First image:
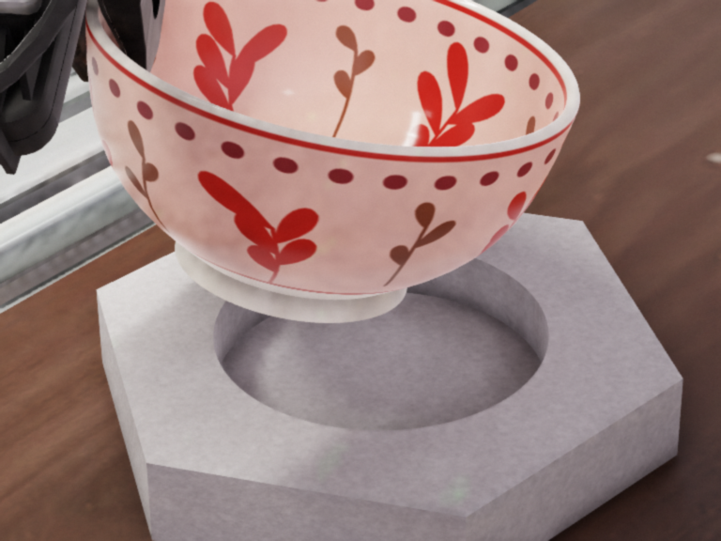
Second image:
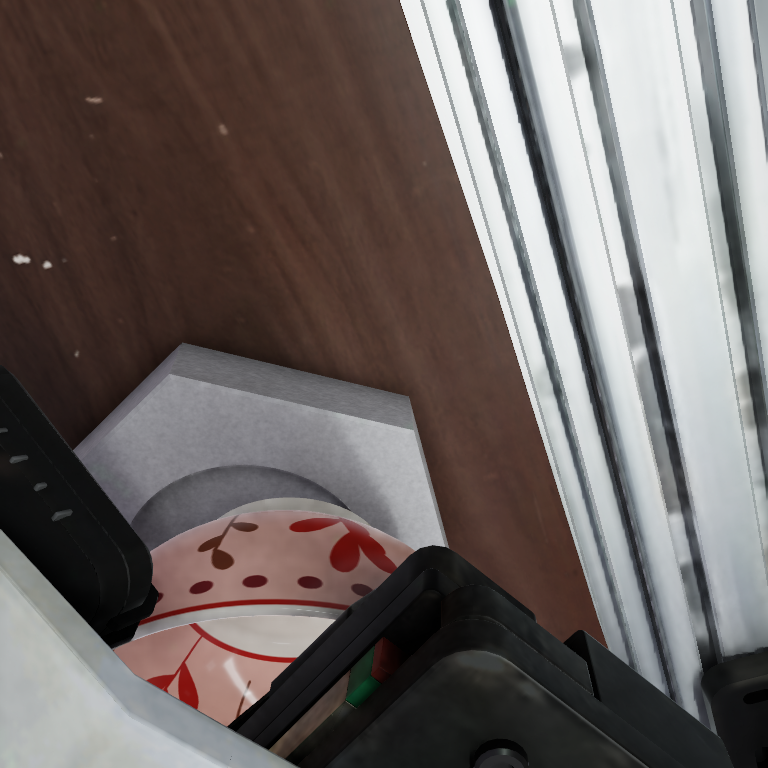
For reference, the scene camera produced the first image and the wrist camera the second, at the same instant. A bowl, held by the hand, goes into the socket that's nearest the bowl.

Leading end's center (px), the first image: (291, 264)
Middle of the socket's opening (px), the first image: (380, 330)
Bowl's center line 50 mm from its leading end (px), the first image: (330, 69)
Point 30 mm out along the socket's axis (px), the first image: (380, 222)
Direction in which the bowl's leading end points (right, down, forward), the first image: [-0.19, 0.88, 0.44]
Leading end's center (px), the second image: (292, 561)
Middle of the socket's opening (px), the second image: (248, 570)
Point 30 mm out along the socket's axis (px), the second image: (238, 638)
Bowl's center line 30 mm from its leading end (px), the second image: (287, 651)
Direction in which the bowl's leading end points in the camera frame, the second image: [-0.03, -0.64, 0.77]
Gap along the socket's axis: 1.50 cm
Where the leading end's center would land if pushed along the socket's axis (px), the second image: (295, 530)
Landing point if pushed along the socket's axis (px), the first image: (293, 317)
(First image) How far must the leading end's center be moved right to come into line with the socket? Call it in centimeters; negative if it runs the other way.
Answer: +2.07
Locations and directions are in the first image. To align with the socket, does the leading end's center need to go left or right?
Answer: Right
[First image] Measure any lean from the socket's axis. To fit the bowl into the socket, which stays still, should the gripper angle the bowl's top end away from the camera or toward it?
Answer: Angle the top end 6 degrees toward the camera.
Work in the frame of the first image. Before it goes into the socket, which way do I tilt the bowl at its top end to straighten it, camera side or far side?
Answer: Camera side
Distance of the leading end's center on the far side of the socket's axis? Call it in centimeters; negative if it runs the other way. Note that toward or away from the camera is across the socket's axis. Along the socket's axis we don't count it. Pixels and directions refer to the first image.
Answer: +0.61
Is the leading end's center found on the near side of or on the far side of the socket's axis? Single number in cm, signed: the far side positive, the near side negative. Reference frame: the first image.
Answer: +0.61
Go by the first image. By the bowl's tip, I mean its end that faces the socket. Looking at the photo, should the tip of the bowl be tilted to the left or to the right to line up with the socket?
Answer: To the right.
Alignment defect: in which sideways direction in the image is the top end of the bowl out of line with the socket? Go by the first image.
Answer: Right
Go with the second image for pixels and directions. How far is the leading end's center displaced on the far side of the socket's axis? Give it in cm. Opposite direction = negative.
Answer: -1.73
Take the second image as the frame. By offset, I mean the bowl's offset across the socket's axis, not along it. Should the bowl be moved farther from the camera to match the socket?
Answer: Yes
